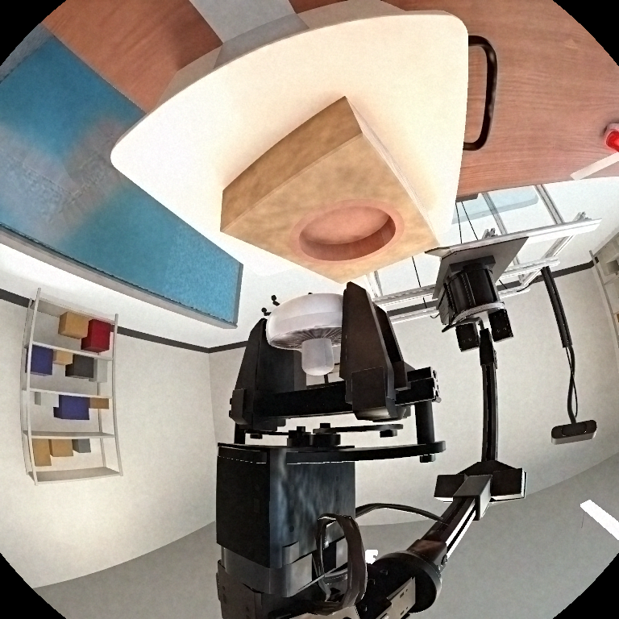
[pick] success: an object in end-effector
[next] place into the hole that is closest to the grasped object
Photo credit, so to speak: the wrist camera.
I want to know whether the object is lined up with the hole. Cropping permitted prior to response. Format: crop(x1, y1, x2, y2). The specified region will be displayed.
crop(200, 120, 450, 370)
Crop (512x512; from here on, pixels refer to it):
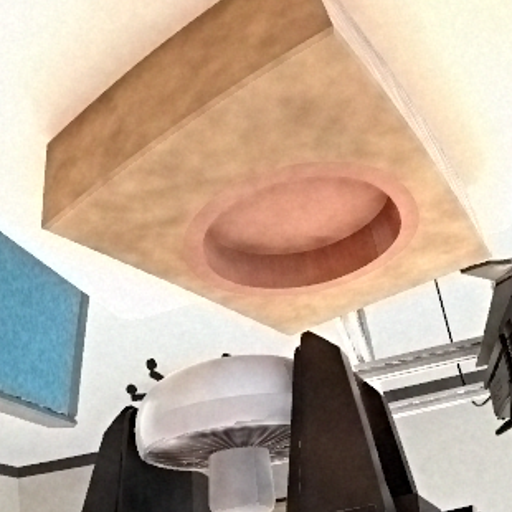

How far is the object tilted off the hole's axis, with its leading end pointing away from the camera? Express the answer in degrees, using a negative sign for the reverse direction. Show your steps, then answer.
If it were straight, the object would be seen about 71° from end-on
It's seen about 70° from end-on
Its back end leans 71 - 70 = 1° toward the camera, so its leading end points away from the camera
Answer: 1

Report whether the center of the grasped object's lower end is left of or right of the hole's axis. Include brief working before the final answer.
Leading end at (234, 379), hole at (303, 240)
Gap along the axis ≈ 28.3 mm
Pushed straight in, it lands at (220, 274)
Its miss has a component of 88.1 px left
Scale that way ≈ 4.11 px/mm
Offset = 88.1 / 4.11 = 21.4 mm
Answer: Left

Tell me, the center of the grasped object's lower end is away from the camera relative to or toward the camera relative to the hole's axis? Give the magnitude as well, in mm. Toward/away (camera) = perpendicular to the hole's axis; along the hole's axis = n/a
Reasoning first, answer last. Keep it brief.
Leading end at (234, 379), hole at (303, 240)
Gap along the axis ≈ 28.3 mm
Pushed straight in, it lands at (220, 274)
Its miss has a component of 19.2 px away from the camera
Scale that way ≈ 2.09 px/mm
Offset = 19.2 / 2.09 = 9.2 mm
Answer: Away, 9.2 mm
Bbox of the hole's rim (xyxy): [202, 175, 400, 288]
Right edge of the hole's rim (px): (401, 226)
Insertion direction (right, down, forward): [-0.12, -0.94, 0.31]
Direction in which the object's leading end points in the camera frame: [-0.11, -0.94, 0.33]
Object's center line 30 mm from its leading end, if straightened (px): (251, 507)
